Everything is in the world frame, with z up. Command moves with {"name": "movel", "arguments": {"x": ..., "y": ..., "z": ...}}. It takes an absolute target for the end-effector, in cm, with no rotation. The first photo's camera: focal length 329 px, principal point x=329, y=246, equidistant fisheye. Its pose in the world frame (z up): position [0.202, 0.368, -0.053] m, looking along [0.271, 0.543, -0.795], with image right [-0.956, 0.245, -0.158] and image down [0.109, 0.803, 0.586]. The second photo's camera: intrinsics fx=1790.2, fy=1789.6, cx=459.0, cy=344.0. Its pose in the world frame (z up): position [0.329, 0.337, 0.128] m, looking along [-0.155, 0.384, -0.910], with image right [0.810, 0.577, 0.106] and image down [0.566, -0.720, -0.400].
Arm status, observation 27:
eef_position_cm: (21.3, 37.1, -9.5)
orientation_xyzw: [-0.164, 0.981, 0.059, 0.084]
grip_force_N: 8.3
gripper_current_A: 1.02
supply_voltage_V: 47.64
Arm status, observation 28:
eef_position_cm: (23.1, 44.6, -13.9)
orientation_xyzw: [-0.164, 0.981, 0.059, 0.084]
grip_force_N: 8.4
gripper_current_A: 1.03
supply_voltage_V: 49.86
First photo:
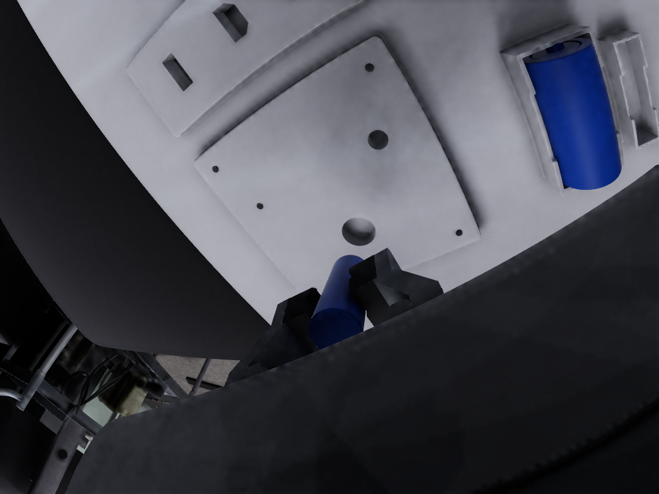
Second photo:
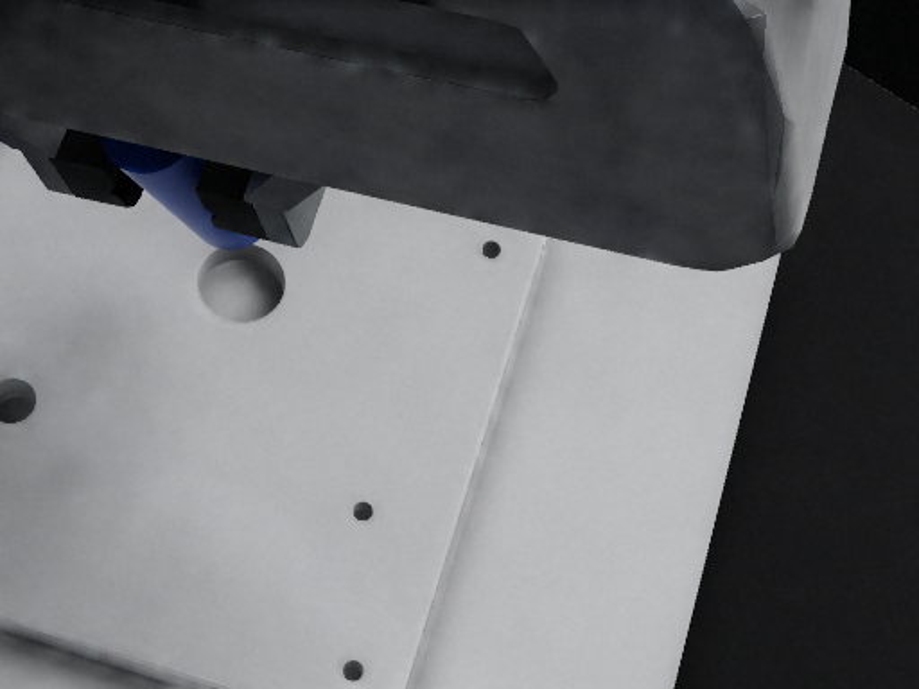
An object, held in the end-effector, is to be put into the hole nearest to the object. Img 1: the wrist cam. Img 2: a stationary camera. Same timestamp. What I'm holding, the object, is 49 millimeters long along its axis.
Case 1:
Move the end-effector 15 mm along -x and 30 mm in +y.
{"name": "movel", "arguments": {"x": 21.6, "y": 47.6, "z": -13.9}}
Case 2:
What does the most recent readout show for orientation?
[-0.164, 0.981, 0.059, 0.084]
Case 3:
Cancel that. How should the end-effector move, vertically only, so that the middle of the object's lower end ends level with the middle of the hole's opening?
{"name": "movel", "arguments": {"x": 23.1, "y": 44.6, "z": -17.3}}
